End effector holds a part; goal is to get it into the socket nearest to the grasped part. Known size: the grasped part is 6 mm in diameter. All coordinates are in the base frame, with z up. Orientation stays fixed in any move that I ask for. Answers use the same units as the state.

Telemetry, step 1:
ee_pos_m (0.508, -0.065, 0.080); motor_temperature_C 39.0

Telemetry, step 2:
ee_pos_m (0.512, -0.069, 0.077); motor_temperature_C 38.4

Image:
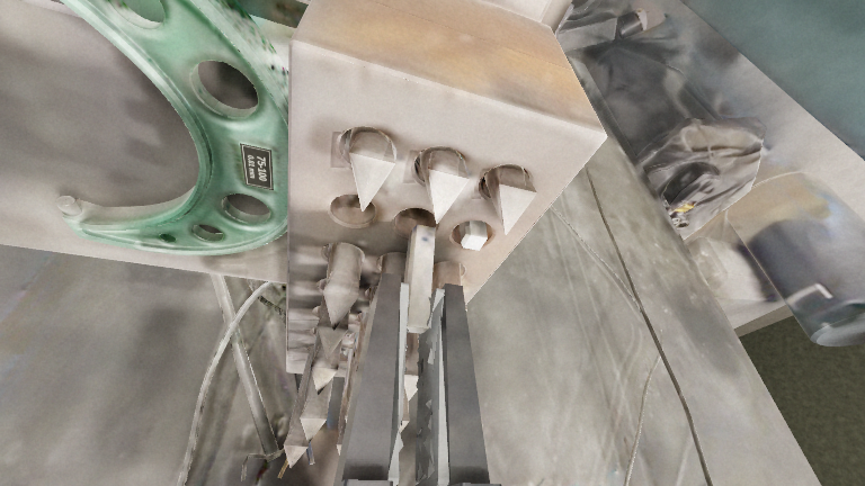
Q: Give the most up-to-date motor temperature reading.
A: 38.4 C
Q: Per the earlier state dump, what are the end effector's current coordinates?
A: (0.512, -0.069, 0.077)
